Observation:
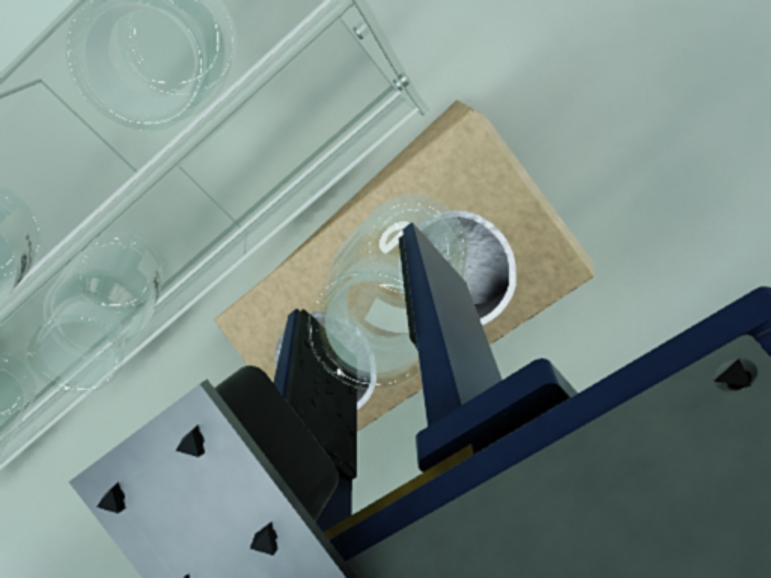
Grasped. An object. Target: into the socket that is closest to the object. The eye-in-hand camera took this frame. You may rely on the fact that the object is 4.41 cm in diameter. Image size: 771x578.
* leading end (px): [413, 247]
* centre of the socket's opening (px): [455, 271]
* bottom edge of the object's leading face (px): [413, 299]
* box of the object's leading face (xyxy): [360, 193, 467, 298]
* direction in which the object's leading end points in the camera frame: [0.17, -0.32, 0.93]
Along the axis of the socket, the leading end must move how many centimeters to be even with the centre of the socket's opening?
Unclear from nearly end-on: about 0.10 to 3.00 cm. A look from the side would settle it.
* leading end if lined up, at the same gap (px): [448, 277]
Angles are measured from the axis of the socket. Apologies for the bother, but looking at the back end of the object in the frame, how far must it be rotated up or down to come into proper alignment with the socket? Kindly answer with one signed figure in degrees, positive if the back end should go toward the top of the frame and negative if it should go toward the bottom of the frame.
+6.8°
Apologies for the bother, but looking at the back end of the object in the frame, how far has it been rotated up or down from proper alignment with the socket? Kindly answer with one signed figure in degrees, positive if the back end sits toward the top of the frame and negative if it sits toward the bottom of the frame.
-6.8°
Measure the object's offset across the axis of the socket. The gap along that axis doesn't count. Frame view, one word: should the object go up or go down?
down
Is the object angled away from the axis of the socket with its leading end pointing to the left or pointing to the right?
left
